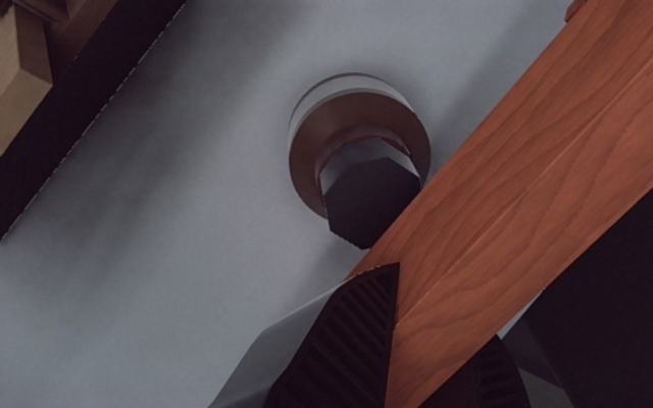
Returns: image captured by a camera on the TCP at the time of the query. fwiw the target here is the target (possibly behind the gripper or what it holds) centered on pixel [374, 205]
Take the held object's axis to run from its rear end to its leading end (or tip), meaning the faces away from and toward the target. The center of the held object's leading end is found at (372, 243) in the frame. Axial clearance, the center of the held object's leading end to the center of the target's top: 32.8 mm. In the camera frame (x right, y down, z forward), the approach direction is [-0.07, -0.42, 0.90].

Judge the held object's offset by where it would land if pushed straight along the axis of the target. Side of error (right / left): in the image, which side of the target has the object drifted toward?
Left
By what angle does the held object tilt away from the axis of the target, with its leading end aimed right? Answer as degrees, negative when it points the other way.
-0.9
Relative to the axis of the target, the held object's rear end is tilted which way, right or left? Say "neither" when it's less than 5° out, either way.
neither
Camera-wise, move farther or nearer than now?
Farther
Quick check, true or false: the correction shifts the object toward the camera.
False
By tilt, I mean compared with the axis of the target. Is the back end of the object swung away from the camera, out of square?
Yes
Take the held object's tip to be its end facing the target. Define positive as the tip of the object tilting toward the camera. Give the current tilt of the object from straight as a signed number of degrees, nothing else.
9.7
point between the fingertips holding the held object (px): (394, 303)
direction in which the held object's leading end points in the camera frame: [-0.14, -0.55, 0.82]
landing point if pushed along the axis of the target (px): (357, 191)
